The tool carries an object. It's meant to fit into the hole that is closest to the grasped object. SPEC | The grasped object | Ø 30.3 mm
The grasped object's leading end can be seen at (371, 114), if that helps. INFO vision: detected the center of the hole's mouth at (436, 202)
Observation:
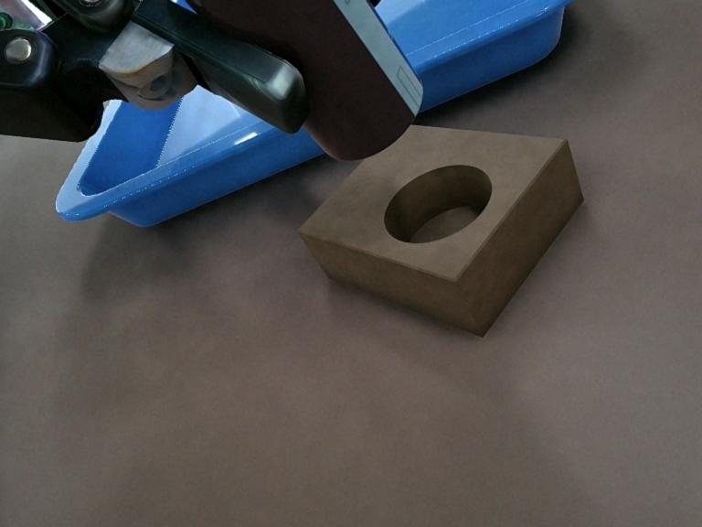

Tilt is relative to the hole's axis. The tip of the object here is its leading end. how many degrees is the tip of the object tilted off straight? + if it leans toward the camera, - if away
-11°
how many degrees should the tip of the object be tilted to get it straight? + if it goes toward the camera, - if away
+11°
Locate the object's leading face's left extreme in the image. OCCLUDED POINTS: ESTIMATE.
(323, 147)
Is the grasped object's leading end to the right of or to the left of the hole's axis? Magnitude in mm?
5.5 mm left
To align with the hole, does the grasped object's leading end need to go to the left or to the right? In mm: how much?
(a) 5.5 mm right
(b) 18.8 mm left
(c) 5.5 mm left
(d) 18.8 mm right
a
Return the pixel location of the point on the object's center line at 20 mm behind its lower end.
(328, 60)
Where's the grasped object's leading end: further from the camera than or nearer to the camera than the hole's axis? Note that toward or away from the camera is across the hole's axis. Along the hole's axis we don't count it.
nearer
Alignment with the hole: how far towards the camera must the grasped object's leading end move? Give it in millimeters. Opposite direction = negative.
-2.3
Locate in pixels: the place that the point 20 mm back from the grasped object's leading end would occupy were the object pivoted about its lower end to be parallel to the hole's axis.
(337, 45)
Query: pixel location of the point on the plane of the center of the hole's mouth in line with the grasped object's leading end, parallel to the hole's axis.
(421, 214)
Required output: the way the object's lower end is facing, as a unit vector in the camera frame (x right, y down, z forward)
[0.52, 0.46, 0.72]
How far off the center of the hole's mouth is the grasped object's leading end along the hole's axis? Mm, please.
35.9 mm
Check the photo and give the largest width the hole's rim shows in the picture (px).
115
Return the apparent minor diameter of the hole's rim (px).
67
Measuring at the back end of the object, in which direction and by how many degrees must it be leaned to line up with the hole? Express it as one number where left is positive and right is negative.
-9°
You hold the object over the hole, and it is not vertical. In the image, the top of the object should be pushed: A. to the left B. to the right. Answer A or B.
B
